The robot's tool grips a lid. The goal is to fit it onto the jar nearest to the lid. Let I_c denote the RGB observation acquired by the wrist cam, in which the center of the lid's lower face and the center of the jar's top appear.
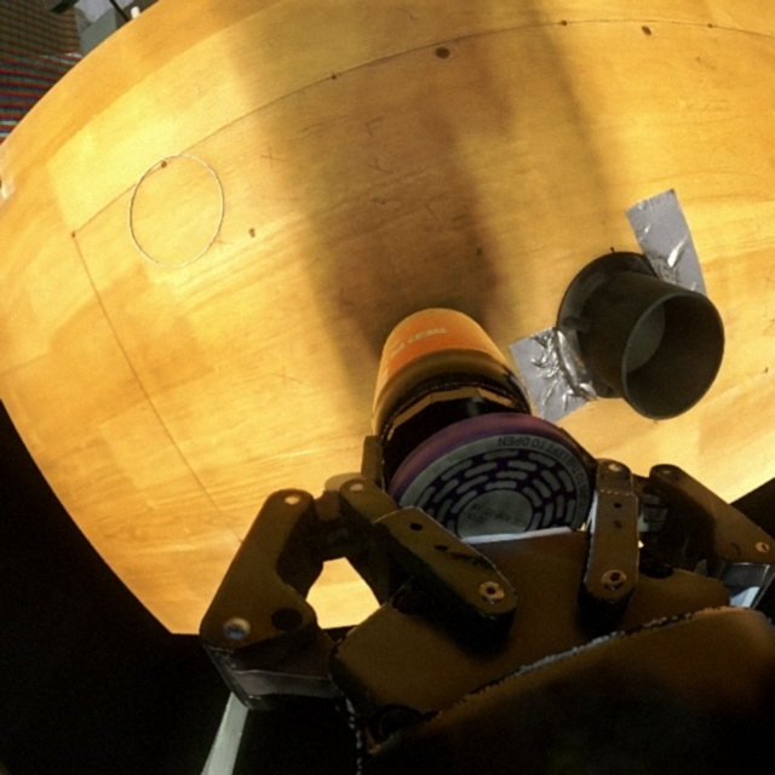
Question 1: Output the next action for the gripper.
Swing the lid's back end 3° left, pivoting on its leading end. Shift the lid 0.0060 m left and 0.0023 m closer to the camera. Then slide it straight on.
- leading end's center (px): (489, 505)
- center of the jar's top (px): (463, 472)
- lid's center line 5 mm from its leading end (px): (493, 515)
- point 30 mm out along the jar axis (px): (475, 528)
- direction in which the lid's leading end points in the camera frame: [-0.01, -0.37, 0.93]
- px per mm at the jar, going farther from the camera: 2.3
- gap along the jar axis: 0.0186 m
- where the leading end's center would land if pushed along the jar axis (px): (480, 473)
